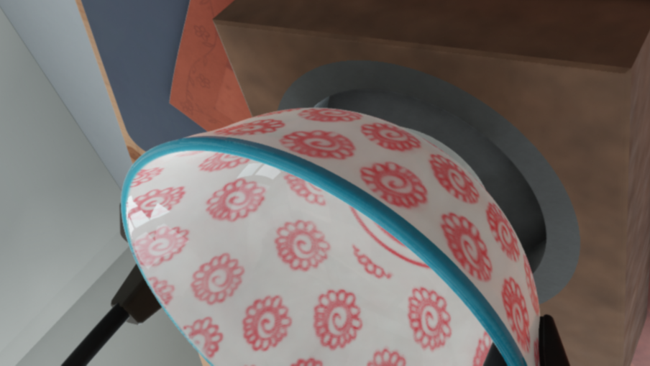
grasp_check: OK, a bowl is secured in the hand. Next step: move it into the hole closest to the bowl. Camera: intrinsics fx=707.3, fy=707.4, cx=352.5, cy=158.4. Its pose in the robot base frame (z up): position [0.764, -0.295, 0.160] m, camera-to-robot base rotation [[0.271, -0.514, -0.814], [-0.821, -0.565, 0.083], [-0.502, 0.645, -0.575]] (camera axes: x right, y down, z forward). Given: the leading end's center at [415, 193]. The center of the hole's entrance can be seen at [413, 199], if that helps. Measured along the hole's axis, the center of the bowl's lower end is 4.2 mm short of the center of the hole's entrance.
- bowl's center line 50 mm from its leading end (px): [323, 316]
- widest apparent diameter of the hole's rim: 276 px
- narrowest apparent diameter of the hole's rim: 161 px
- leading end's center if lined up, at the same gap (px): [407, 208]
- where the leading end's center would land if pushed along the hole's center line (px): [422, 183]
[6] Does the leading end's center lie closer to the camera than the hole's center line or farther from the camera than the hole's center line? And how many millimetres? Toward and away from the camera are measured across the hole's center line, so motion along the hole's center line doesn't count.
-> closer, 9.1 mm
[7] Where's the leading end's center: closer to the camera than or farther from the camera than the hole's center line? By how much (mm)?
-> closer, 9.1 mm
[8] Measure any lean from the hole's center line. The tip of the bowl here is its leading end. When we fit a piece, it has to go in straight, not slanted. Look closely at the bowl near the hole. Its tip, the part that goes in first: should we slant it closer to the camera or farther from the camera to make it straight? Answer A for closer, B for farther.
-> A
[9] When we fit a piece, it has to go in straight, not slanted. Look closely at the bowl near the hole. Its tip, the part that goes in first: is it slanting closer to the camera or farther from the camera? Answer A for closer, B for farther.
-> B
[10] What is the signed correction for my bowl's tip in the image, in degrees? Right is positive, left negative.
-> -2°
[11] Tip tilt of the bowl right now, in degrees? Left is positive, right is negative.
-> -2°
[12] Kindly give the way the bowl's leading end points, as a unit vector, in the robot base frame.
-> [-0.06, -0.04, -1.00]
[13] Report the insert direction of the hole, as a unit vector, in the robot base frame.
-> [0.00, 0.00, -1.00]
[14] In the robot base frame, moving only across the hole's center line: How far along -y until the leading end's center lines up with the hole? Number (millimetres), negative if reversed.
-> 0.7
